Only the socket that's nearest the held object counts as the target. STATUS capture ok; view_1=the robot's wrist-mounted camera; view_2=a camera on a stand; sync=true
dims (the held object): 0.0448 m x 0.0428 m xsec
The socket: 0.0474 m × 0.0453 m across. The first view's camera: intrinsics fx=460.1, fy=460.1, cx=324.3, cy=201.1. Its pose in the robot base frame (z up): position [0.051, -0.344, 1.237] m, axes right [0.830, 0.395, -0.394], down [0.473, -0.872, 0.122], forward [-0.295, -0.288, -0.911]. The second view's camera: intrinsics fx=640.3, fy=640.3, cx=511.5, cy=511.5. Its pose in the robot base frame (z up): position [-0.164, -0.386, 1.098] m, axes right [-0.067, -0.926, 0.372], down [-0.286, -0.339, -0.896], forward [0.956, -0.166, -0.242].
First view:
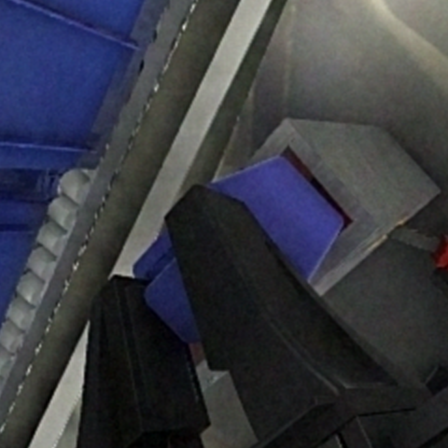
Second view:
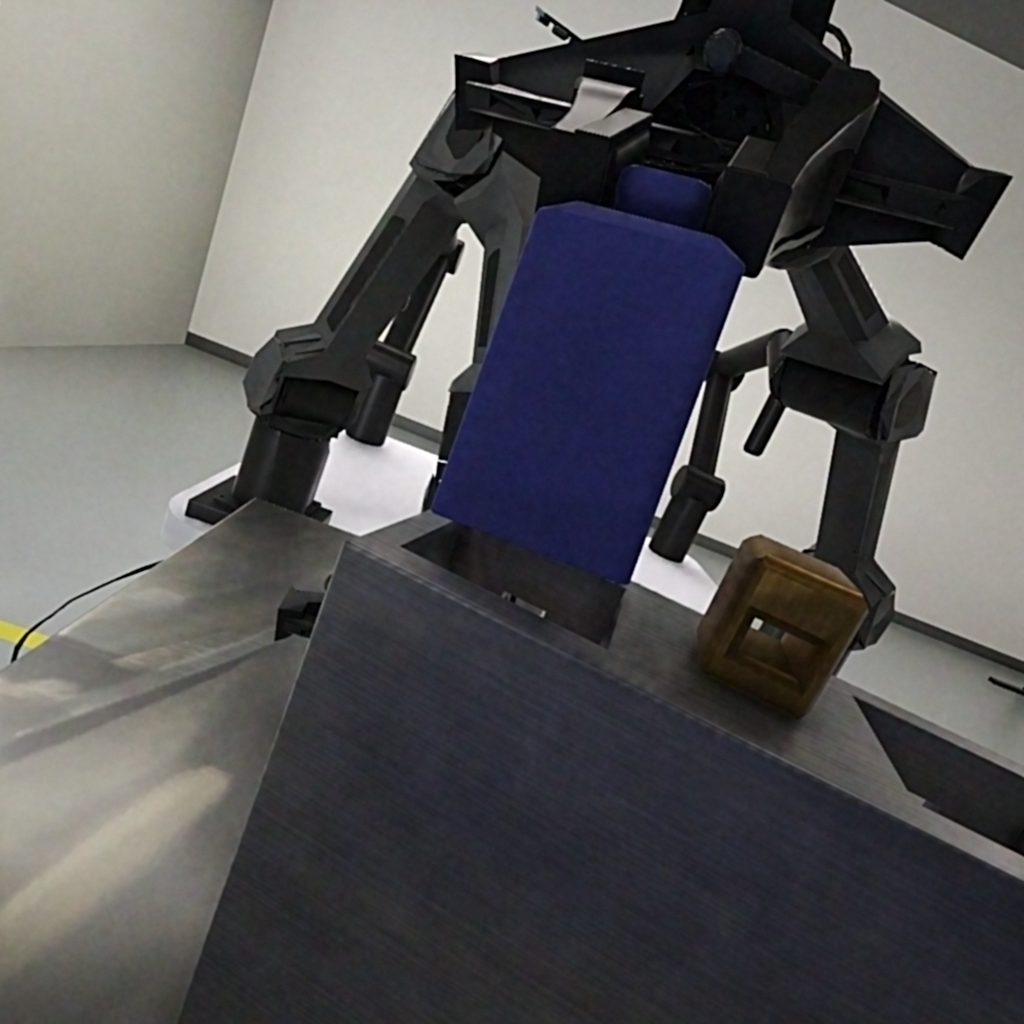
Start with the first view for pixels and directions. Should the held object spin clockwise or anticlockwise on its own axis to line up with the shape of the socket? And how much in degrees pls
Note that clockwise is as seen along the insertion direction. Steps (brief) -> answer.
Across its leading end, its midline runs from (246, 186) to (312, 254)
Matched to the socket, that would run from (246, 186) to (312, 254)
So it's rolled about 0°
Answer: 0°
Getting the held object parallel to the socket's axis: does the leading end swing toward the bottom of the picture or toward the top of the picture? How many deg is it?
9° down
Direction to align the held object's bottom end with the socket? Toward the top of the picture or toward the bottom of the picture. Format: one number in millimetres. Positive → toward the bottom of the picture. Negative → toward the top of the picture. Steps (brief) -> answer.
Leading end at (279, 220), socket at (286, 217)
Gap along the axis ≈ 6.4 mm
Pushed straight in, it lands at (286, 218)
Its miss has a component of 1.1 px toward the bottom of the picture
Scale that way ≈ 2.15 px/mm
Offset = 1.1 / 2.15 = 0.5 mm
Answer: -0.5
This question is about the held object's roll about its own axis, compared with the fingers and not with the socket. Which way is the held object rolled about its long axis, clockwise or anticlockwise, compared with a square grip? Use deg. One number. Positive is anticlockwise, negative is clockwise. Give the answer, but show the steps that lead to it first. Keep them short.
Across its leading end, its midline runs from (246, 186) to (312, 254)
Square in the fingers, that would run from (246, 186) to (313, 254)
So it's rolled about 1° clockwise
Answer: -1
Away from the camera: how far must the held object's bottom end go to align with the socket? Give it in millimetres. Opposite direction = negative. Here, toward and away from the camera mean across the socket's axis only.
-0.2
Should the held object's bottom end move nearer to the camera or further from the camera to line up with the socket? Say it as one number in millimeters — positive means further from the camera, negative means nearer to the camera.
-0.2
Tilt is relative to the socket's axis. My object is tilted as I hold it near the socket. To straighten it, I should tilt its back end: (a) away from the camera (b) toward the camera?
a
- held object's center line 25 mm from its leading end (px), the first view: (261, 236)
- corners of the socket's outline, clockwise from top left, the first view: (288, 146), (352, 221), (284, 284), (227, 213)
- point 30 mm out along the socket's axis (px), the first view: (251, 228)
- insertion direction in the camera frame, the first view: [0.39, -0.12, 0.91]
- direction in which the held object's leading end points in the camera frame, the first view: [0.20, -0.21, 0.96]
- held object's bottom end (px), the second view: (539, 546)
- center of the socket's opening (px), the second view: (527, 569)
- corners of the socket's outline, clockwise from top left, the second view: (400, 546), (470, 513), (627, 588), (606, 648)
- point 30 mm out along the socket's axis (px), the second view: (577, 454)
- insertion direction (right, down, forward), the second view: [-0.37, 0.90, 0.24]
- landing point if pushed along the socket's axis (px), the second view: (528, 570)
